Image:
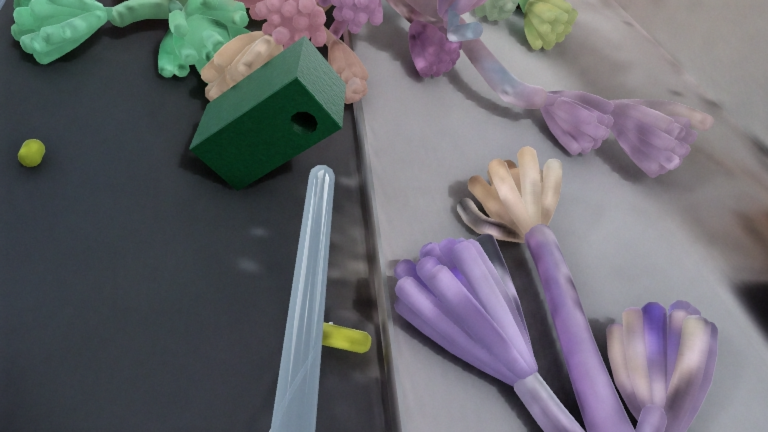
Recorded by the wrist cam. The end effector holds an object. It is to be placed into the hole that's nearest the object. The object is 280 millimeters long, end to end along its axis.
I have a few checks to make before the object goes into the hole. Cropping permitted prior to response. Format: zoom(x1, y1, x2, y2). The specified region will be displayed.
zoom(250, 80, 440, 270)
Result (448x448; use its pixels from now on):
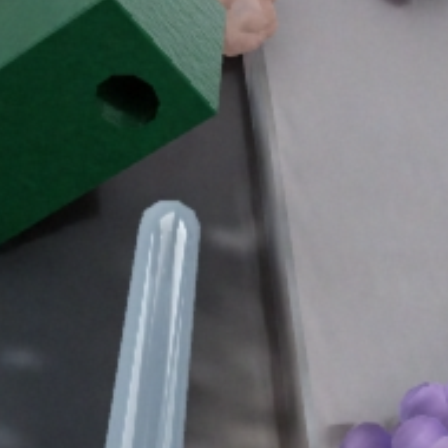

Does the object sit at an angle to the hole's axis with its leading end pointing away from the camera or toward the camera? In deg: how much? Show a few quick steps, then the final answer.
If it were straight, the object would be seen about 39° from end-on
It's seen about 30° from end-on
Its rear end leans 39 - 30 = 9° toward the camera, so its leading end points away from the camera
So: 9° away

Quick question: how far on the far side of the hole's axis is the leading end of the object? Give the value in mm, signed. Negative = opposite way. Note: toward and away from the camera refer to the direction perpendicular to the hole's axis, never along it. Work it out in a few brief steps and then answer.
Leading end at (170, 216), hole at (126, 101)
Gap along the axis ≈ 19.4 mm
Pushed straight in, it lands at (182, 120)
Its miss has a component of 9.0 px away from the camera
Scale that way ≈ 6.61 px/mm
Offset = 9.0 / 6.61 = 1.4 mm
So: 1.4

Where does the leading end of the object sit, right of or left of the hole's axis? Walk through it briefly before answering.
Leading end at (170, 216), hole at (126, 101)
Gap along the axis ≈ 19.4 mm
Pushed straight in, it lands at (182, 120)
Its miss has a component of 57.8 px right
Scale that way ≈ 8.06 px/mm
Offset = 57.8 / 8.06 = 7.2 mm
So: right

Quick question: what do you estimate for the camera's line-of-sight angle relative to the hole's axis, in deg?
35

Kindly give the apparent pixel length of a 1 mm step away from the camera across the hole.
6.7

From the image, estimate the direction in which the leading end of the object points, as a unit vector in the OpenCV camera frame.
[-0.03, -0.56, 0.83]

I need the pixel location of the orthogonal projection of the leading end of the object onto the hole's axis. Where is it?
(109, 197)

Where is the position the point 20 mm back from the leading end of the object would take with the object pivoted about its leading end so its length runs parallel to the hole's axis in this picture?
(156, 336)
